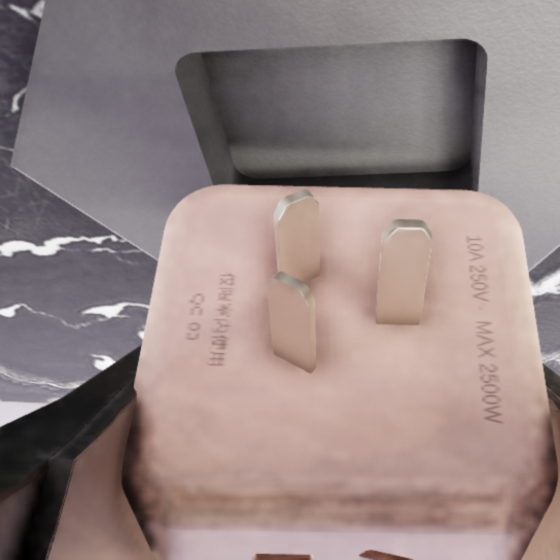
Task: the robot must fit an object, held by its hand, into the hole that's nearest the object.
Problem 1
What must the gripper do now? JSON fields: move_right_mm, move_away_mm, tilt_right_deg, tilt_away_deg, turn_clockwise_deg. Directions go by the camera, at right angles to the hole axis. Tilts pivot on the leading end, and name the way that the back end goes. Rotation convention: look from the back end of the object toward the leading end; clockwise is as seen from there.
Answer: {"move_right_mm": -1.0, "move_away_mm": -0.5, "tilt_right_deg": 0, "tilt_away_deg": 5, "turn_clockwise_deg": -6}
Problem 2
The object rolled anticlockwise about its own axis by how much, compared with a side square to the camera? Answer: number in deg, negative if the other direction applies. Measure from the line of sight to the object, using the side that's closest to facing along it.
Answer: 0
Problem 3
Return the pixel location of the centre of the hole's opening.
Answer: (341, 153)
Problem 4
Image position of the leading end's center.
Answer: (343, 281)
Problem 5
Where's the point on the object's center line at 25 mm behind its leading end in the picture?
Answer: (340, 397)
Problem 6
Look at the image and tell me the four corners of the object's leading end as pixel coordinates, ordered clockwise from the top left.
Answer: (196, 177), (493, 184), (454, 359), (227, 355)
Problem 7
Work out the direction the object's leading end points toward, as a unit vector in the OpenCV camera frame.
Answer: [0.01, -0.78, 0.62]
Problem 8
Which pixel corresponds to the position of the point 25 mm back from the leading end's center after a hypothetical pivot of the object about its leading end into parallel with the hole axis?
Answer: (340, 402)
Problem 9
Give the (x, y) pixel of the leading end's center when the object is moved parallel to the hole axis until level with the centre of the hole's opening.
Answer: (345, 155)
